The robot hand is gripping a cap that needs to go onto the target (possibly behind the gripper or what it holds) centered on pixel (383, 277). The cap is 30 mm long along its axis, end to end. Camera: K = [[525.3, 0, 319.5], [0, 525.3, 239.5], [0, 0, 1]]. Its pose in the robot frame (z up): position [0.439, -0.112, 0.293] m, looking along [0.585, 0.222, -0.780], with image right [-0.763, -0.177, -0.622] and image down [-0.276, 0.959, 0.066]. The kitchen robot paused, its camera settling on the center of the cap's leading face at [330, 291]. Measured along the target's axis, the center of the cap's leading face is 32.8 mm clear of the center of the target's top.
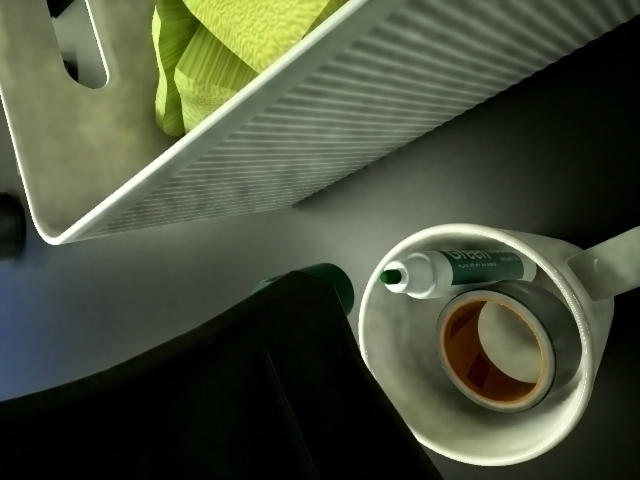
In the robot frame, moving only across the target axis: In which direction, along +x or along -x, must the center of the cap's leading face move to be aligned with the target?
+x

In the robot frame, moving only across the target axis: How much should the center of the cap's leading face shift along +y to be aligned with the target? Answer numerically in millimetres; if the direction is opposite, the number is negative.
1

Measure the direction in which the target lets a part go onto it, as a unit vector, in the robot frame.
[0.00, 0.00, -1.00]

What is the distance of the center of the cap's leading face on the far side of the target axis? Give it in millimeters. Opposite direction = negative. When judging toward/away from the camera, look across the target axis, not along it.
-2

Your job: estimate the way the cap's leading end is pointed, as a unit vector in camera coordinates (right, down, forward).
[0.58, -0.19, 0.79]

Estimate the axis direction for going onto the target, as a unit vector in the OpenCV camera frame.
[0.62, -0.07, 0.78]

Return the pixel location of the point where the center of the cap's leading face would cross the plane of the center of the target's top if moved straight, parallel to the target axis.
[390, 277]

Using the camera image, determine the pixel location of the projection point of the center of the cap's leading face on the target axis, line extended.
[323, 291]
